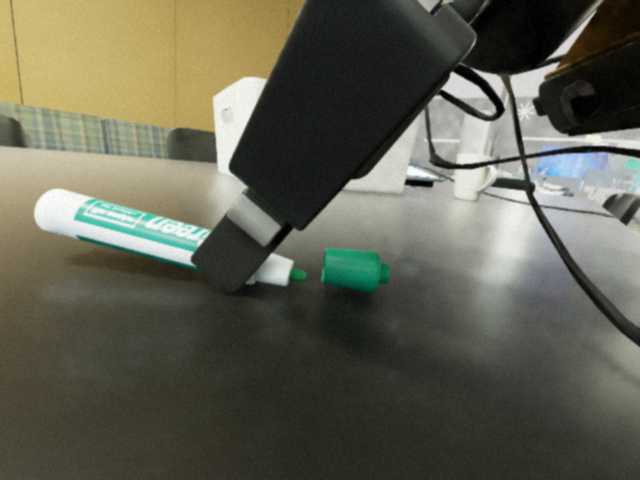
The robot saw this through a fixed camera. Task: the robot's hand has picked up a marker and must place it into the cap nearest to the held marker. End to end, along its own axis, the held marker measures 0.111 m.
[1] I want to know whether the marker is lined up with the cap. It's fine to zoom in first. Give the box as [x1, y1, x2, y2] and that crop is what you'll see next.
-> [240, 220, 340, 320]
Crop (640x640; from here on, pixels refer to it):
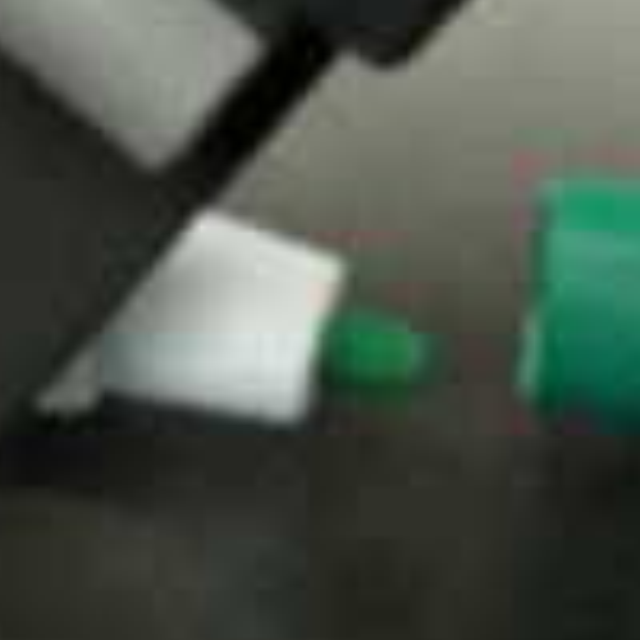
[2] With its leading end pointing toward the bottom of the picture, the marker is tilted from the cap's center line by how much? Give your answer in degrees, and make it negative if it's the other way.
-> +9
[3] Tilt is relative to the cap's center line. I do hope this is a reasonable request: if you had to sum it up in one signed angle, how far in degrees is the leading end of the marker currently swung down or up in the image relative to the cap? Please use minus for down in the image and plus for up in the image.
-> -9°
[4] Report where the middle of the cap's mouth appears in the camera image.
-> (538, 291)
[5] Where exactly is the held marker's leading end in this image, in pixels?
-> (425, 371)
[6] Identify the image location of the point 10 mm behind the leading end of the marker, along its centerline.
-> (278, 331)
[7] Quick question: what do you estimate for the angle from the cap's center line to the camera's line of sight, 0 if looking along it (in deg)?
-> 88°
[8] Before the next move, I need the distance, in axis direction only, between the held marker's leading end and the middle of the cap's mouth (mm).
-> 7.0 mm
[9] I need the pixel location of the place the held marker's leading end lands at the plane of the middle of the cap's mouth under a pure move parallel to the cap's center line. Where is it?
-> (531, 382)
